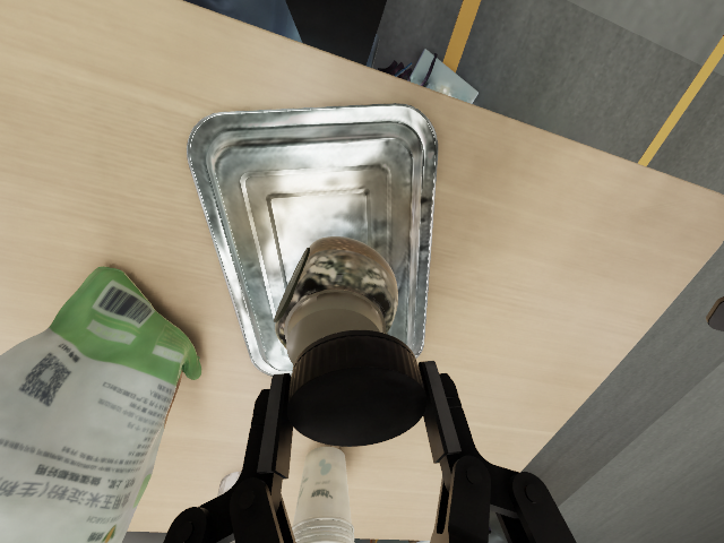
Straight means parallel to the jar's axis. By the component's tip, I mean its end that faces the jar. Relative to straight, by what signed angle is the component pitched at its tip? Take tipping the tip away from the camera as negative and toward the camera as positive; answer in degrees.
+6°
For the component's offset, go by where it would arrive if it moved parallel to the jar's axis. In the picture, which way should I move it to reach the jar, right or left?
left
